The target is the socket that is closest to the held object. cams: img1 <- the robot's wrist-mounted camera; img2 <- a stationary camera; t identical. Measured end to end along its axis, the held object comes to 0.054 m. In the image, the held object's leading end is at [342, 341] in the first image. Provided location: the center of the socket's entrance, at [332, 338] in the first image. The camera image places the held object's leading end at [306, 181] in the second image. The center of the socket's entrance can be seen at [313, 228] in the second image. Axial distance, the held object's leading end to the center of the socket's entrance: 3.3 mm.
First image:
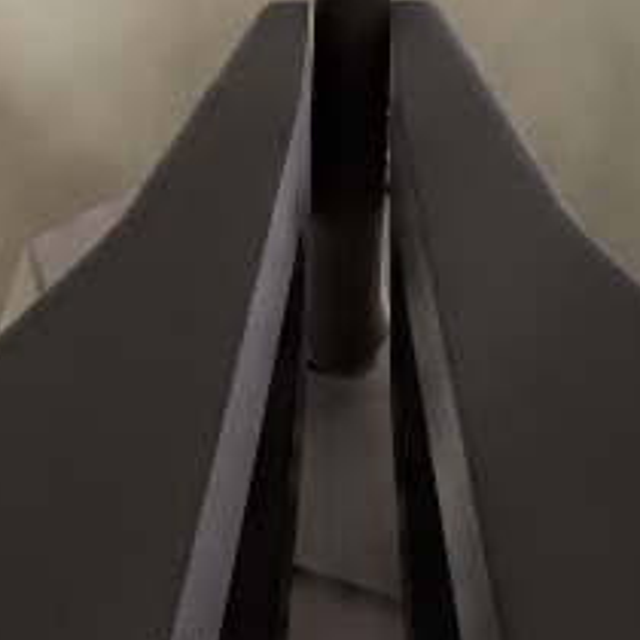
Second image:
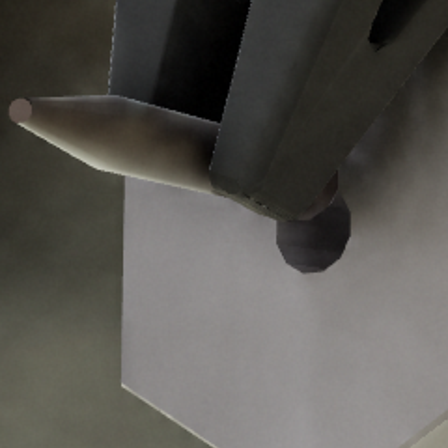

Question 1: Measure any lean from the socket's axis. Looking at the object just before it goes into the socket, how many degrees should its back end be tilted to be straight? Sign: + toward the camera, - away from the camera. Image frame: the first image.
-7°
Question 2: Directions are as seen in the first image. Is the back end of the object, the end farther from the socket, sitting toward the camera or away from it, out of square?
Toward the camera
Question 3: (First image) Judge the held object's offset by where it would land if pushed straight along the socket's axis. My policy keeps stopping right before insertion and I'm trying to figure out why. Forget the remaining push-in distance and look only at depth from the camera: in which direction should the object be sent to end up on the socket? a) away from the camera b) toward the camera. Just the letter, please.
a
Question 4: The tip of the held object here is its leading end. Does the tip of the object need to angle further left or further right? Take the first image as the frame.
Further left
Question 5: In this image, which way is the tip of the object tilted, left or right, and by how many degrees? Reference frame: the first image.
Right, 14 degrees
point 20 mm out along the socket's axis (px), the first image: [412, 119]
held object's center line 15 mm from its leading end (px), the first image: [348, 173]
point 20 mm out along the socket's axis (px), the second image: [167, 205]
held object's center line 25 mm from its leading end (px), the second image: [195, 153]
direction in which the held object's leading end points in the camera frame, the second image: [0.18, 0.19, 0.97]
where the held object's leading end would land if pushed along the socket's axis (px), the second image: [328, 185]
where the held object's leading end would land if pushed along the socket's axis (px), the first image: [329, 376]
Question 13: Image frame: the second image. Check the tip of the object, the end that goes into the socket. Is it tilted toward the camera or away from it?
Away from it
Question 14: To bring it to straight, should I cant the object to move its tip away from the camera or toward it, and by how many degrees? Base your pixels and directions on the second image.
Tip toward the camera, 16°
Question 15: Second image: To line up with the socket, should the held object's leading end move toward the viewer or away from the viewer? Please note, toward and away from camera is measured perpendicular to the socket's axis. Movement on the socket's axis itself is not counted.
away
